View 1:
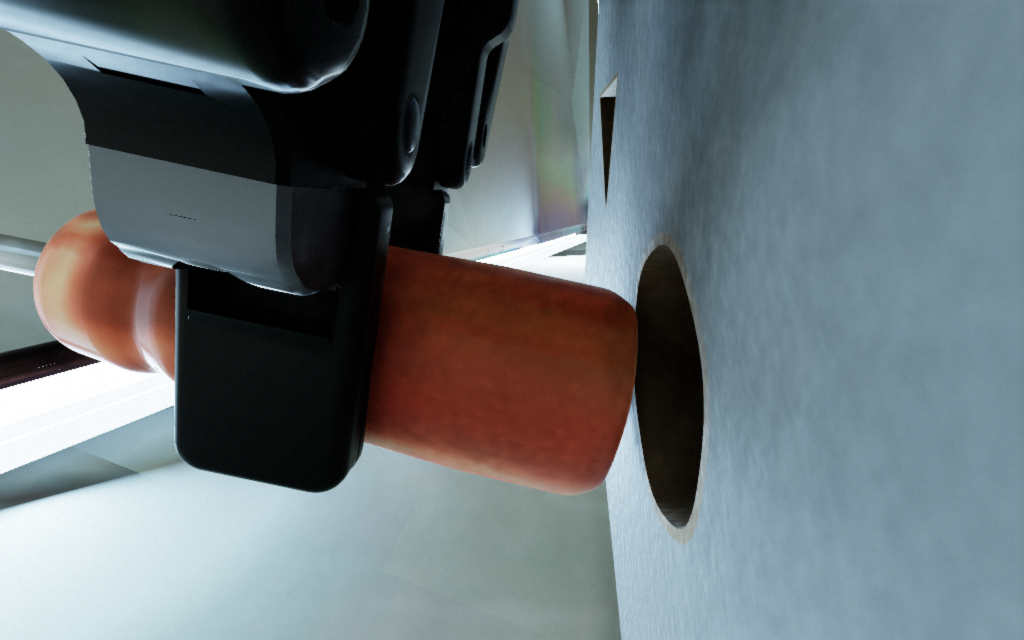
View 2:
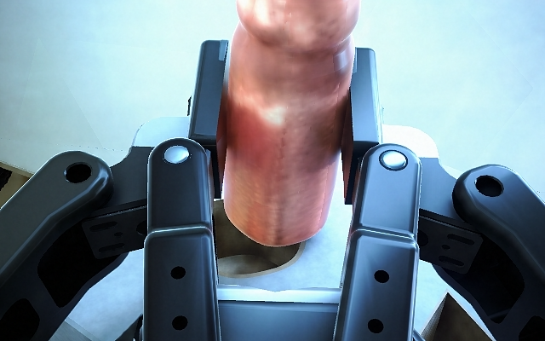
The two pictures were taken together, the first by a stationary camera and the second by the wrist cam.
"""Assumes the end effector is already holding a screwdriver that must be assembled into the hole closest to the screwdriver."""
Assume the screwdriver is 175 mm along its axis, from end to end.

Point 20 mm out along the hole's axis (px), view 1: x=510, y=382
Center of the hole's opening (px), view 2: x=243, y=232
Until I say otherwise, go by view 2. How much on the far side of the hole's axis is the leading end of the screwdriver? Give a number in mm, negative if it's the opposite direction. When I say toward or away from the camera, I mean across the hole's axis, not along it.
+6.4
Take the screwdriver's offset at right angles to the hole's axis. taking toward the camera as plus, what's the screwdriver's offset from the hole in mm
-6.4 mm
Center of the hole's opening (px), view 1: x=658, y=380
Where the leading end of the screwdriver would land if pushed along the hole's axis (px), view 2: x=276, y=220
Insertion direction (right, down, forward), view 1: [1.00, -0.03, -0.08]
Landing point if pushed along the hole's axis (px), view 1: x=642, y=394
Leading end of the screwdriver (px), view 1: x=612, y=394
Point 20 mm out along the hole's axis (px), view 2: x=245, y=179
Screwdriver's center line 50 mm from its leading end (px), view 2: x=289, y=88
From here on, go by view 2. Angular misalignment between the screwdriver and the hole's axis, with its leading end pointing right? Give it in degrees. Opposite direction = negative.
-1
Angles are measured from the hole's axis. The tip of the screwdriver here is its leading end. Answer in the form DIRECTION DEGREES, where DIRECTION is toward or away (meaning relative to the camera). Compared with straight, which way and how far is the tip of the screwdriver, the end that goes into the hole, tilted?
away 14
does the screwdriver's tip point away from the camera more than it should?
yes
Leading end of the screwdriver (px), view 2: x=277, y=208
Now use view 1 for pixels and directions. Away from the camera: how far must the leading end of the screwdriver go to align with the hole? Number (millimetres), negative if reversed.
-11.7
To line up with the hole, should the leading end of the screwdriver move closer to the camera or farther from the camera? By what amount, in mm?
Closer, 11.7 mm
